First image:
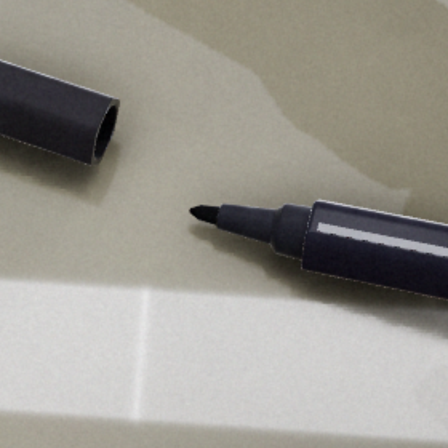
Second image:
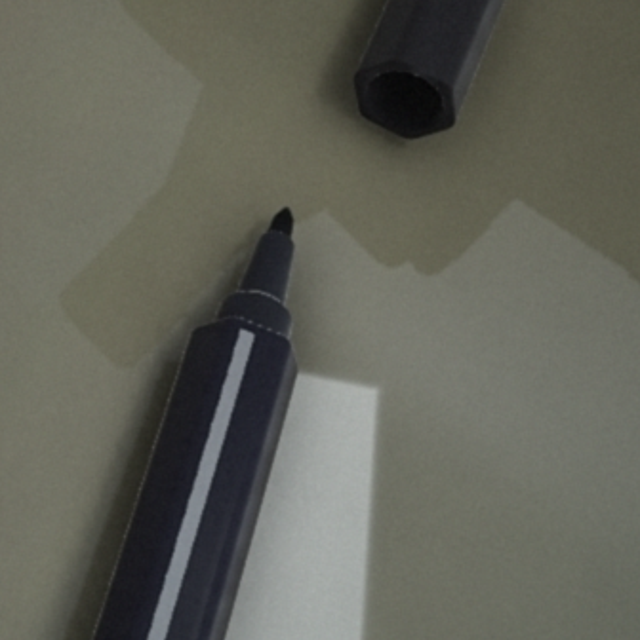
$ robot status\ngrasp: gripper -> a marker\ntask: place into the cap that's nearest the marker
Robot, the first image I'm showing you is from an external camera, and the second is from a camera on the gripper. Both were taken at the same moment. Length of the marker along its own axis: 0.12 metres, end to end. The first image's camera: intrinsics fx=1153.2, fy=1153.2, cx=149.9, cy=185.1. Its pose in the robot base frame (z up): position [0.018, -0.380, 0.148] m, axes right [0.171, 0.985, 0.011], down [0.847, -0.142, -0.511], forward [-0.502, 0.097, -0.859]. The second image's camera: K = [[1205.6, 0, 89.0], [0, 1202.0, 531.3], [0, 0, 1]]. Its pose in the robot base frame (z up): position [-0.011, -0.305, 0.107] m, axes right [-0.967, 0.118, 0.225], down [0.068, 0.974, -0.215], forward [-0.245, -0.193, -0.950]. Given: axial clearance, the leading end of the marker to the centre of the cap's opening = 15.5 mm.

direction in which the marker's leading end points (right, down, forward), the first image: [-0.96, -0.19, 0.22]
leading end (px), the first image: (189, 210)
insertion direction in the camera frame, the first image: [-0.93, -0.32, 0.18]
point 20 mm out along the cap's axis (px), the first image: (234, 174)
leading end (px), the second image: (287, 207)
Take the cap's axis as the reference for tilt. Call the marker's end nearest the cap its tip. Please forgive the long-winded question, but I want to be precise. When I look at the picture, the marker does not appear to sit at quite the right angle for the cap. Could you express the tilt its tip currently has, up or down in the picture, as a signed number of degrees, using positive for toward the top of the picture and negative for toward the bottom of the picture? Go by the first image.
-7.6°
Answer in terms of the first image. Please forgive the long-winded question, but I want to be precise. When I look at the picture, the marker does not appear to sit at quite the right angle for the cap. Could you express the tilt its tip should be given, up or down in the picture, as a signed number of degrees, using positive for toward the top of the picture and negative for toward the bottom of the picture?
+7.6°
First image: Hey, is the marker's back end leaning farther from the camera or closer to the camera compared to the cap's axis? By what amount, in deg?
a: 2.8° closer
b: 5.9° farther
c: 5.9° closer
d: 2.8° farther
a
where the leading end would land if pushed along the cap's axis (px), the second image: (339, 91)
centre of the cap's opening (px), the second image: (403, 102)
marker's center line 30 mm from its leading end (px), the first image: (397, 251)
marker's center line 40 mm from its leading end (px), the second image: (184, 556)
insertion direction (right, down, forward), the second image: [0.40, -0.87, 0.29]
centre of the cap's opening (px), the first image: (105, 132)
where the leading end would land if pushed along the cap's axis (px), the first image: (90, 176)
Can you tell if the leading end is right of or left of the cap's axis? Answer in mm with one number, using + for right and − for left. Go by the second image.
-6.6
